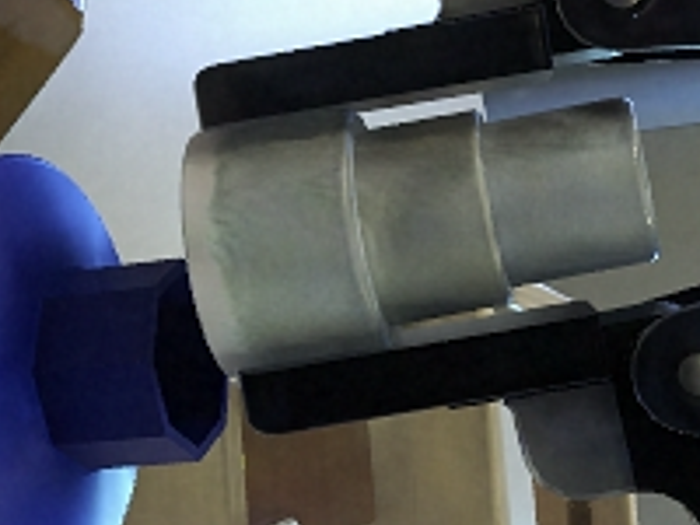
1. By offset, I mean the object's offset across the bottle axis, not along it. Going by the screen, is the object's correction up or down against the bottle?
The correction is down on the screen.
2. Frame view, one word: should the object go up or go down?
down
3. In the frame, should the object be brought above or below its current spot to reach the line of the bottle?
Below
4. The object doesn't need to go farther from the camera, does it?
Yes, it does.
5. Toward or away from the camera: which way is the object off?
Toward the camera
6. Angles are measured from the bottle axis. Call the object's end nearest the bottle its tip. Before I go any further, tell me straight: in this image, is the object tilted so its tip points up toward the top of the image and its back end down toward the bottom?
No
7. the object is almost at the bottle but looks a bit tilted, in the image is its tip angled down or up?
its tip is angled down.
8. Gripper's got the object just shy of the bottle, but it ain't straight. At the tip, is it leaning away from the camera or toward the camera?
Toward
